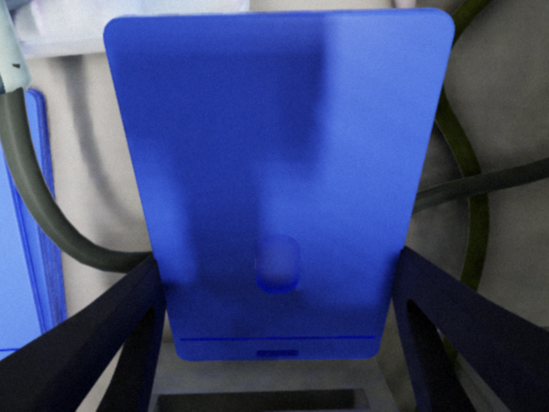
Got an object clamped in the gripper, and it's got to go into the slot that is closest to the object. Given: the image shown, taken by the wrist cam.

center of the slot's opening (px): (257, 401)
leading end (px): (277, 355)
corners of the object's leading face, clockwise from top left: (186, 350), (368, 348), (371, 360), (184, 362)
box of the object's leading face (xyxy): [184, 348, 371, 362]
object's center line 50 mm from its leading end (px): (277, 247)
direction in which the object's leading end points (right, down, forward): [0.02, 0.83, 0.56]
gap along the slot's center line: 19.8 mm
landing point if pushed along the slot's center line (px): (277, 402)
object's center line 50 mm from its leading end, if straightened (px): (276, 219)
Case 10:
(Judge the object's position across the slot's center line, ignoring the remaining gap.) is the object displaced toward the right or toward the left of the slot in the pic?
toward the right
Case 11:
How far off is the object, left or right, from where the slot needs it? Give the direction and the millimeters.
7.2 mm right
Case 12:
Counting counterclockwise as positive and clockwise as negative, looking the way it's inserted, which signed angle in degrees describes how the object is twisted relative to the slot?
-2°
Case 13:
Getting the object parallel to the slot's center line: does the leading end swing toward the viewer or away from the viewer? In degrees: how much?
toward, 19 degrees
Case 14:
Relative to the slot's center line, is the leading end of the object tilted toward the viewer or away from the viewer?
away
